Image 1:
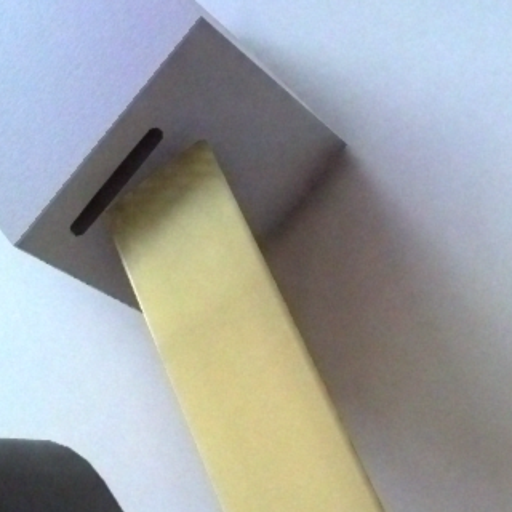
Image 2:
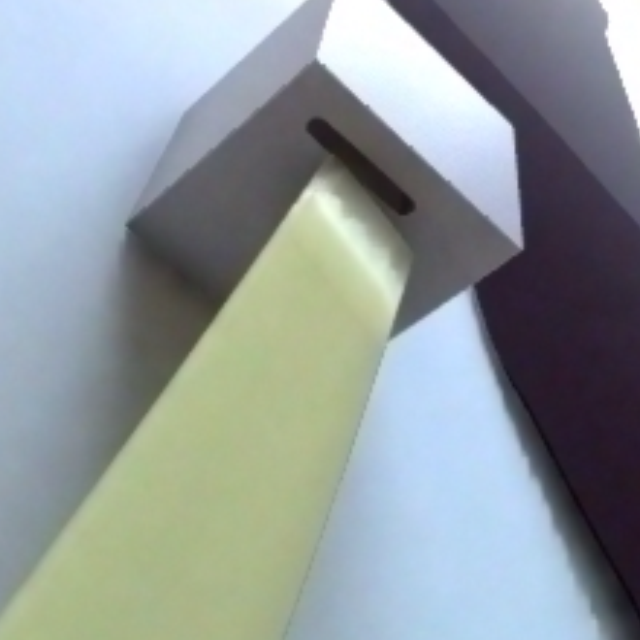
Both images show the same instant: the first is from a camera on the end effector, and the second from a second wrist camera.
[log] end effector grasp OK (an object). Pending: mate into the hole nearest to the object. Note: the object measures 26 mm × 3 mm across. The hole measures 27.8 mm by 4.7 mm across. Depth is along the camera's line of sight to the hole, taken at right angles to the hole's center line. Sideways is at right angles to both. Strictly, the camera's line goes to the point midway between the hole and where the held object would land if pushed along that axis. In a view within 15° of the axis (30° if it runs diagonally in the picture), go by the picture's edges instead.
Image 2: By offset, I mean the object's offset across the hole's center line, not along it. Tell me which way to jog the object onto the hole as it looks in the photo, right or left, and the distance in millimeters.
Left, 2.9 millimeters

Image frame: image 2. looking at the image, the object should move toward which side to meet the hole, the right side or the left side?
the left side

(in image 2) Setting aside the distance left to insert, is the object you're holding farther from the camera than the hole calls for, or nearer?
Farther

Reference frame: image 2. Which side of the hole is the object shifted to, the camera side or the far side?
The far side, 5.8 mm.

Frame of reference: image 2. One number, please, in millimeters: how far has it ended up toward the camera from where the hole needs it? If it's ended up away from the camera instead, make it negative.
-5.8 mm

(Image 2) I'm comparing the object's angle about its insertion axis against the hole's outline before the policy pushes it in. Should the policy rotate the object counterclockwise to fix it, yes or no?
Yes.

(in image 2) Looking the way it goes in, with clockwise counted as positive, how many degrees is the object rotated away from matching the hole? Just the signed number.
+5

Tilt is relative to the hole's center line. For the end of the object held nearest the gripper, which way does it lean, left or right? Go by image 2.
left

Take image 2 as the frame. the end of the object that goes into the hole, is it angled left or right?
right

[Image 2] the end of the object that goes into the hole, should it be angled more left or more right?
left

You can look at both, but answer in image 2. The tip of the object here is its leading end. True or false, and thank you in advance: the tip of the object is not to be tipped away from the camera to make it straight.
True

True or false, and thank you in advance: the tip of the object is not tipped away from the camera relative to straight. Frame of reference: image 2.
False

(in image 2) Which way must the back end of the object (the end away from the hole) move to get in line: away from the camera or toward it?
Away from the camera
